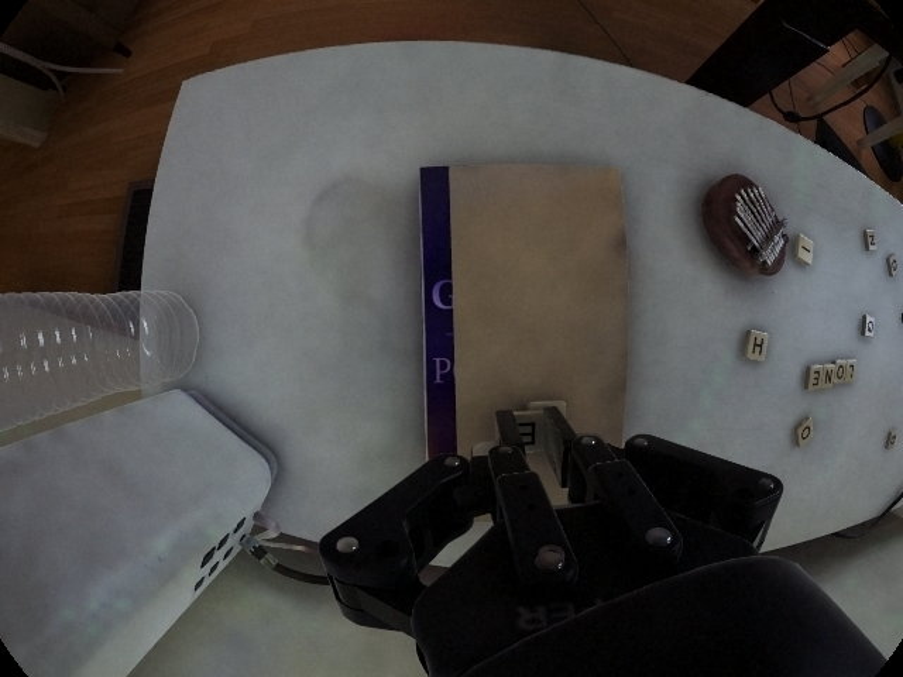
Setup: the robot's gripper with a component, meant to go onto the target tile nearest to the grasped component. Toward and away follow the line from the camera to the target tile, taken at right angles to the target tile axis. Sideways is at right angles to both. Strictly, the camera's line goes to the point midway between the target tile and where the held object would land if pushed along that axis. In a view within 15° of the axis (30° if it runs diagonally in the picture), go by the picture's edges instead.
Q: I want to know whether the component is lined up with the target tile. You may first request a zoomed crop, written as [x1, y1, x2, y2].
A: [450, 360, 600, 510]
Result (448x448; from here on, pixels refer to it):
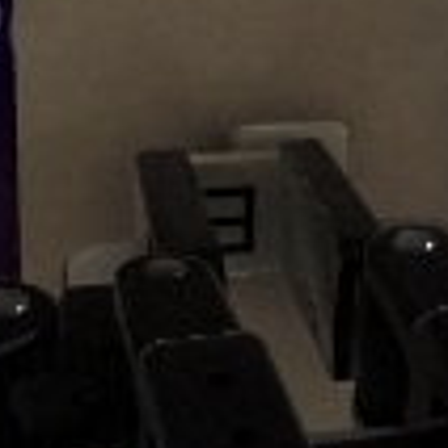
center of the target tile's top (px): [290, 183]
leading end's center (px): [223, 210]
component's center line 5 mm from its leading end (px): [229, 220]
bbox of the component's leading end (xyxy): [162, 148, 284, 269]
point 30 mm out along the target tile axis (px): [326, 247]
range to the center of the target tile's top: 18.9 cm
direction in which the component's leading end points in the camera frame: [0.01, -0.08, 1.00]
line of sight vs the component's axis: 21°
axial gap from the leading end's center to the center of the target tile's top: 9.4 mm
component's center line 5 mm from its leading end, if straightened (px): [227, 220]
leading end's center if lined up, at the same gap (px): [300, 201]
